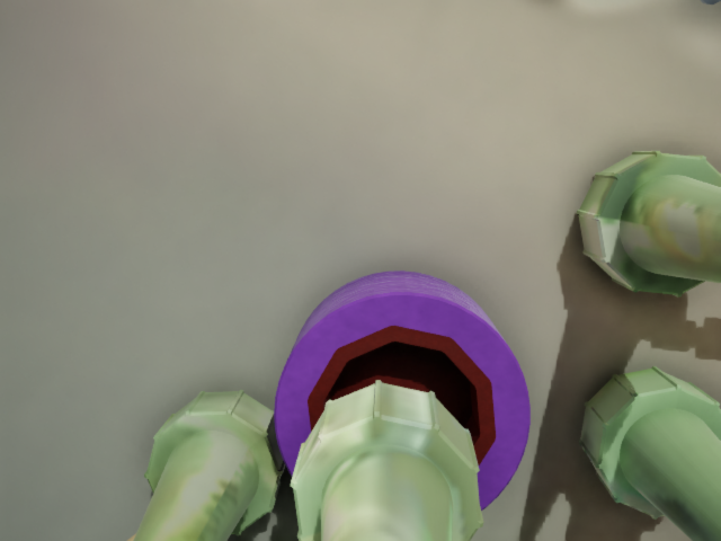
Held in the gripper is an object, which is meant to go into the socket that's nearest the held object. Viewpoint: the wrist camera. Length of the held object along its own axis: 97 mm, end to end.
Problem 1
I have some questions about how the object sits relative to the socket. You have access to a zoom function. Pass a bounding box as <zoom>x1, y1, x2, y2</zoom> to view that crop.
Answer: <zoom>250, 241, 550, 541</zoom>
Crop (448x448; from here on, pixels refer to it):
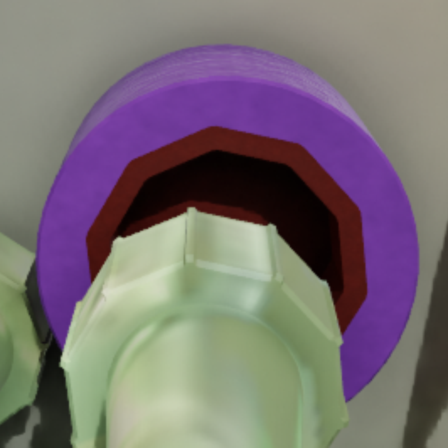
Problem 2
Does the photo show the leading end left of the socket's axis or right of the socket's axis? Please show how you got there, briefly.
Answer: Leading end at x=205, y=330, socket at x=226, y=265
Gap along the axis ≈ 18.6 mm
Pushed straight in, it lands at x=203, y=276
Its miss has a component of 23.8 px left
Scale that way ≈ 7.17 px/mm
Offset = 23.8 / 7.17 = 3.3 mm
Final answer: left
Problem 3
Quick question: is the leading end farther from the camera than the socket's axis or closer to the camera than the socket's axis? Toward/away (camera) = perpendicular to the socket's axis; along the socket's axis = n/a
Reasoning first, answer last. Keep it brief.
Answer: Leading end at x=205, y=330, socket at x=226, y=265
Gap along the axis ≈ 18.6 mm
Pushed straight in, it lands at x=203, y=276
Its miss has a component of 9.2 px farther from the camera
Scale that way ≈ 6.86 px/mm
Offset = 9.2 / 6.86 = 1.3 mm
Final answer: farther
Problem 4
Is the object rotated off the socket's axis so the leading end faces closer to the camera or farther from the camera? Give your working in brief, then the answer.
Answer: If it were straight, the object would be seen about 23° from end-on
It's seen about 26° from end-on
Its back end leans 26 - 23 = 3° farther from the camera, so its leading end points closer to the camera
Final answer: closer
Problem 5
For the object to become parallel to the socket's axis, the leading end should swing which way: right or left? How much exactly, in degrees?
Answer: left, 1°
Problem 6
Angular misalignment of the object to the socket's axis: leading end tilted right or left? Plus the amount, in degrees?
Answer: right, 1°
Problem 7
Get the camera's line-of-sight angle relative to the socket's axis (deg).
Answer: 20°
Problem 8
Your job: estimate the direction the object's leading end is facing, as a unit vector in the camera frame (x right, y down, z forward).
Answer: [0.04, -0.20, 0.98]
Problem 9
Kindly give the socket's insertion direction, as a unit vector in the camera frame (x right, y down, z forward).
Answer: [0.02, -0.15, 0.99]
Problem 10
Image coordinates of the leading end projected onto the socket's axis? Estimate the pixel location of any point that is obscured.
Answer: x=231, y=318
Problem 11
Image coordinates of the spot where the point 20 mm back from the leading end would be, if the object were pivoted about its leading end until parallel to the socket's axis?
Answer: x=207, y=409
